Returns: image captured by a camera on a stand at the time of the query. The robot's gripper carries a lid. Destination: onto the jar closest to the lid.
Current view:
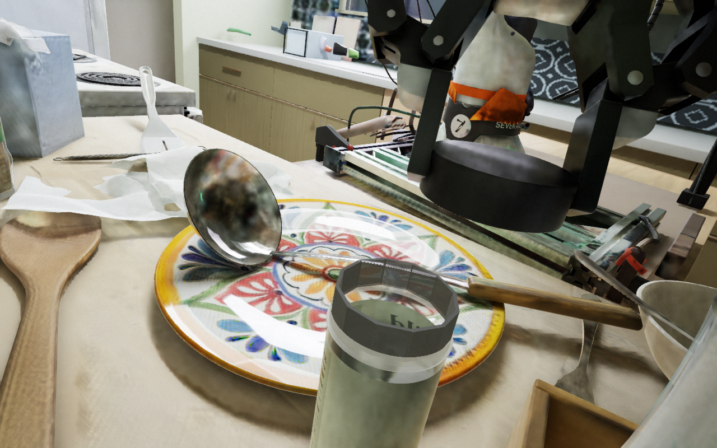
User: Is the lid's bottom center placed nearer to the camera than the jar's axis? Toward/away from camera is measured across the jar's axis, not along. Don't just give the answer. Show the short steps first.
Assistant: Bottom at [488, 201], jar at [397, 289]
Gap along the axis ≈ 33.4 mm
Pushed straight on, it lands at [464, 277]
Its miss has a component of 30.2 px further from the camera
Scale that way ≈ 1.32 px/mm
Offset = 30.2 / 1.32 = 22.9 mm
=> No
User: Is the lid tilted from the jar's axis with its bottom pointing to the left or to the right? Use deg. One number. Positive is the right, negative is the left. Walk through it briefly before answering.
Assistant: Bottom at [488, 201]
10 mm back along its center line: [496, 175]
If it were straight, that would be at [496, 175]
The difference has a component of 0.4 px to the right
At about 2.93 px/mm, that's 0.4 / 2.93 = 0.1 mm
Its back end leans asin(0.1 / 10) = 1° that way, so its bottom points to the left
=> -1
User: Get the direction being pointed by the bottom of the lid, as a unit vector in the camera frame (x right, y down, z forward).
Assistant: [-0.17, 0.89, 0.41]
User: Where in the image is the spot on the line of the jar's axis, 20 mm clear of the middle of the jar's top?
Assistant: [408, 241]
